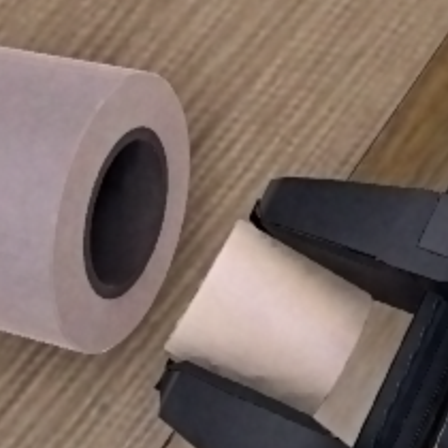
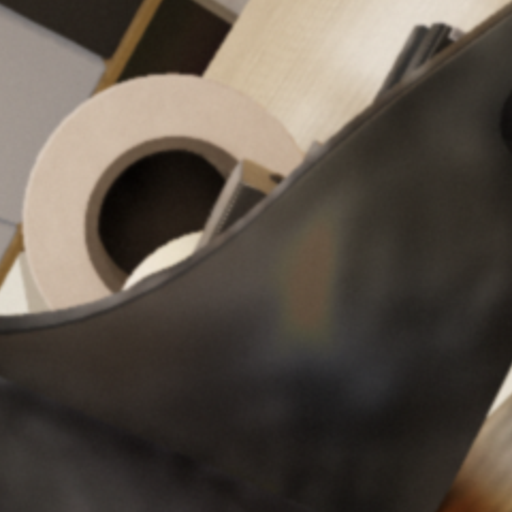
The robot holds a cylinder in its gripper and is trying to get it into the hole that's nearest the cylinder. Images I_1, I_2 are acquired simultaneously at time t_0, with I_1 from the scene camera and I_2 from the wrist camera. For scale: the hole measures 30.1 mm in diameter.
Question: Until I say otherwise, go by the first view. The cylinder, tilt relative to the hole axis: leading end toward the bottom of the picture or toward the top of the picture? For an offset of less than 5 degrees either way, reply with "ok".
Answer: Up
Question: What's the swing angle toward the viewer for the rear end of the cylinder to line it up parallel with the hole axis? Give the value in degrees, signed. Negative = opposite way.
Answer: 22.0
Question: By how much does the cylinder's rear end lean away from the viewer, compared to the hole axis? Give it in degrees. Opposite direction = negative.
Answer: 22.0
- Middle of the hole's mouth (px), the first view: [128, 212]
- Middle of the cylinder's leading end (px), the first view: [201, 282]
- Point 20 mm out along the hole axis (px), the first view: [219, 232]
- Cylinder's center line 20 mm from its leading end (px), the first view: [289, 334]
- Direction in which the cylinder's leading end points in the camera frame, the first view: [-0.86, -0.50, 0.03]
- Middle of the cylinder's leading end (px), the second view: [193, 303]
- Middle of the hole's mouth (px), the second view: [178, 229]
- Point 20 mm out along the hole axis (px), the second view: [193, 247]
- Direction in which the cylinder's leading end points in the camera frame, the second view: [-0.48, -0.54, 0.69]
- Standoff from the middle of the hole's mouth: 0.0178 m
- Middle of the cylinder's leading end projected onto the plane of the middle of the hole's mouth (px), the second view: [179, 281]
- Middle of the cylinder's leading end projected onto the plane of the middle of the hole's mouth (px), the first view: [121, 262]
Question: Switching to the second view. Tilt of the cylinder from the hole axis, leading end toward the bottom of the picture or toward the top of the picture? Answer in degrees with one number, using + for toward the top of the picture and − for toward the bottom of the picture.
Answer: 21.2
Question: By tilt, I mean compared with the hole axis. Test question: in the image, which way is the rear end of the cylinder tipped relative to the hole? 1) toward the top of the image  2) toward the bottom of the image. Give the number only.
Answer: 2
